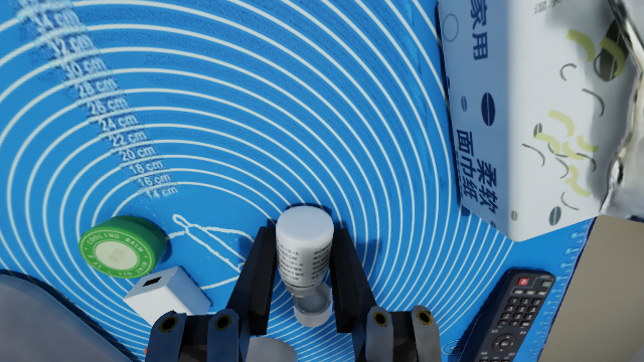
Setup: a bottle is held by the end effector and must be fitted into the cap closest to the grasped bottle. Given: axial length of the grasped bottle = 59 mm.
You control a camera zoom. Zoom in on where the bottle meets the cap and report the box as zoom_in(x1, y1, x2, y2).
zoom_in(210, 170, 380, 340)
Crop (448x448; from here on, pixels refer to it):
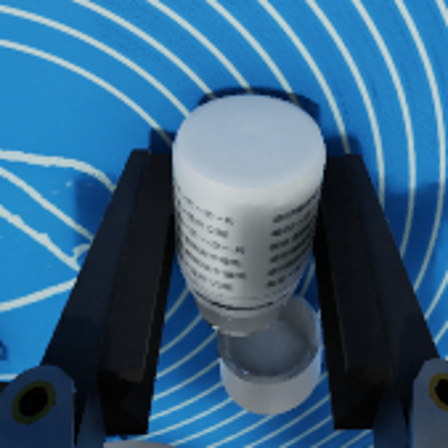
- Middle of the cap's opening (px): (269, 331)
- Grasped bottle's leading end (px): (241, 294)
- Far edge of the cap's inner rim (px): (265, 292)
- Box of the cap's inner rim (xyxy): [223, 292, 314, 376]
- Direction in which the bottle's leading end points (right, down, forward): [-0.09, 0.88, 0.46]
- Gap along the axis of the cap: 18.6 mm
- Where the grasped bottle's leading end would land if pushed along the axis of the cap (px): (244, 338)
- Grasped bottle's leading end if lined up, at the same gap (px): (266, 287)
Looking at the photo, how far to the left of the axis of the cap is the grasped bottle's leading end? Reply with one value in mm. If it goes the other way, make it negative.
7.5
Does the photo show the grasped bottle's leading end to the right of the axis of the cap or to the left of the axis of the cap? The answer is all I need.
Left
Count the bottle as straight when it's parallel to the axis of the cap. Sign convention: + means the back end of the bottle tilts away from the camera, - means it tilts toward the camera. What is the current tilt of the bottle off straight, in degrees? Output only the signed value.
-5
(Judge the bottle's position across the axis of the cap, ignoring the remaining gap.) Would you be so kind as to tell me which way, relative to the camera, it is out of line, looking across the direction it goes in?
Toward the camera
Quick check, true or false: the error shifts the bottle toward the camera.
True
